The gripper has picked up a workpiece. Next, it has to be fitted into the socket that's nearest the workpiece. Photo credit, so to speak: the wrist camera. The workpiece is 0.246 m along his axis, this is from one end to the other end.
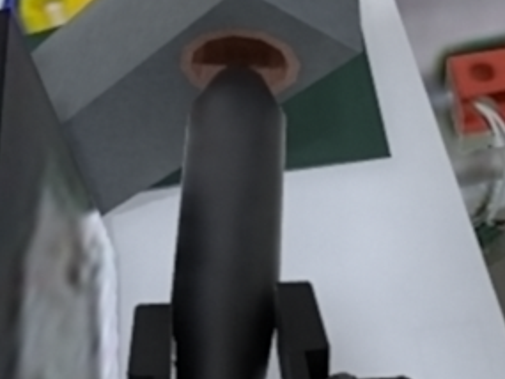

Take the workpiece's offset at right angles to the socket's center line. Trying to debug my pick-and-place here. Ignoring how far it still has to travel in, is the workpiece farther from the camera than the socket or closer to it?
Farther
